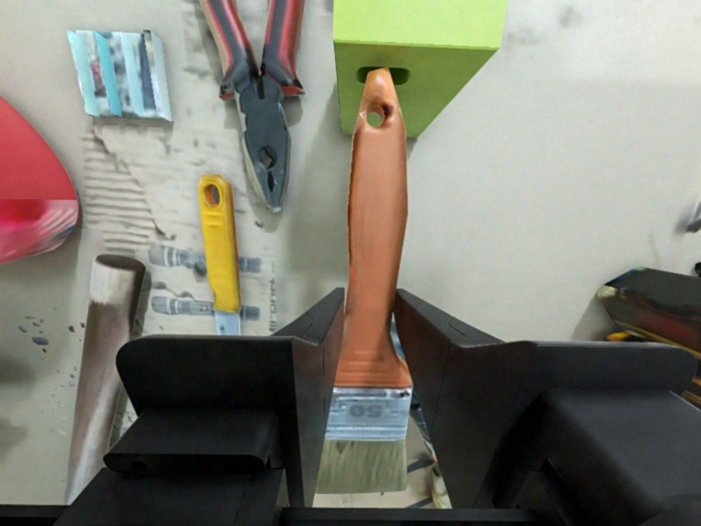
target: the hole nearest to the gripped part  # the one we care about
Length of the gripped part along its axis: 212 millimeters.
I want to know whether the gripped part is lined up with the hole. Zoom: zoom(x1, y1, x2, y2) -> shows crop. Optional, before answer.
zoom(260, 0, 590, 330)
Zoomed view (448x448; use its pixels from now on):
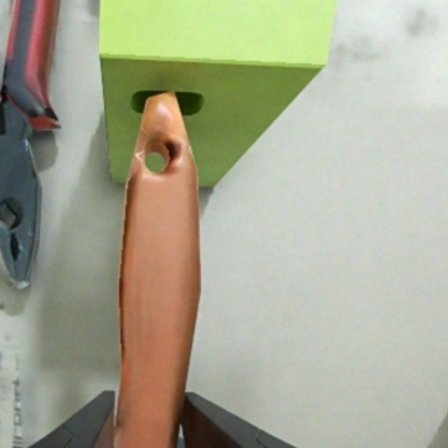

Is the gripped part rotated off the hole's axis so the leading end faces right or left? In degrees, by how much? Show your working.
Leading end at (166, 94)
50 mm back along its center line: (155, 274)
If it were straight, that would be at (155, 275)
The difference has a component of 0.1 px right
At about 3.12 px/mm, that's 0.1 / 3.12 = 0.0 mm
Its back end leans asin(0.0 / 50) = 0° that way
Answer: 0°

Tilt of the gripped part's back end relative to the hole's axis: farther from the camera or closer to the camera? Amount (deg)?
1° closer

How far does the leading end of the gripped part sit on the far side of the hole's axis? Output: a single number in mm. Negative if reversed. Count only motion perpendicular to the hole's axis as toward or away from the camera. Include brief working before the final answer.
Leading end at (166, 94), hole at (166, 103)
Gap along the axis ≈ 3.4 mm
Pushed straight in, it lands at (167, 80)
Its miss has a component of 23.4 px closer to the camera
Scale that way ≈ 2.09 px/mm
Offset = 23.4 / 2.09 = 11.2 mm
Answer: -11.2

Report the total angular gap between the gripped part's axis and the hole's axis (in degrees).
1
